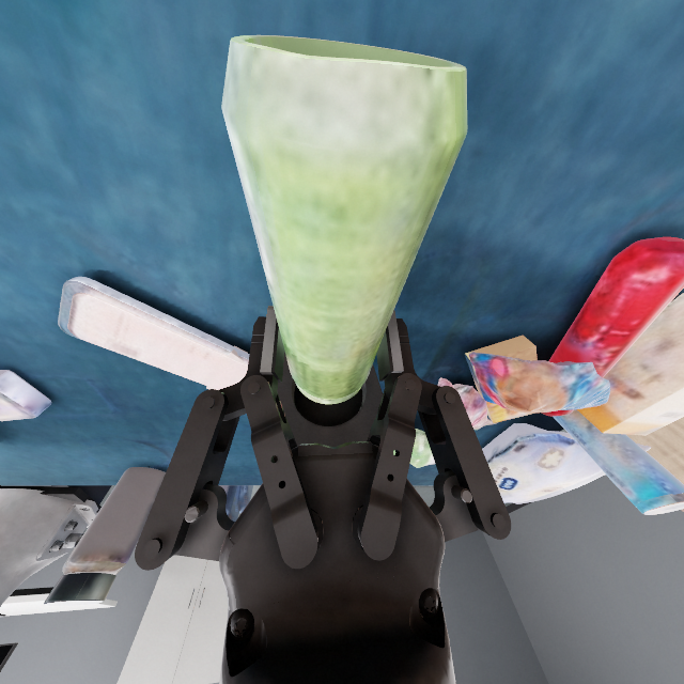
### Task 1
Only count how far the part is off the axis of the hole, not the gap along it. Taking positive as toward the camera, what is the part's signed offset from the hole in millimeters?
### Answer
-6.1 mm

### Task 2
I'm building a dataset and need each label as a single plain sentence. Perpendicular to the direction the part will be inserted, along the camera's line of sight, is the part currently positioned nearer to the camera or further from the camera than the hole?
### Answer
It is positioned further from the camera.

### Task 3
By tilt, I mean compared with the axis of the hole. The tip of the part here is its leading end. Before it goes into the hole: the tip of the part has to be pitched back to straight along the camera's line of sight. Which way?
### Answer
Away from the lens

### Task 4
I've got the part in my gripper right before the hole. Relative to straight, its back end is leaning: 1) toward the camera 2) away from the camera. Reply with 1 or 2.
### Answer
2

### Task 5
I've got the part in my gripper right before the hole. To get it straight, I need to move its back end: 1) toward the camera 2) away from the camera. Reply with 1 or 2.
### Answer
1
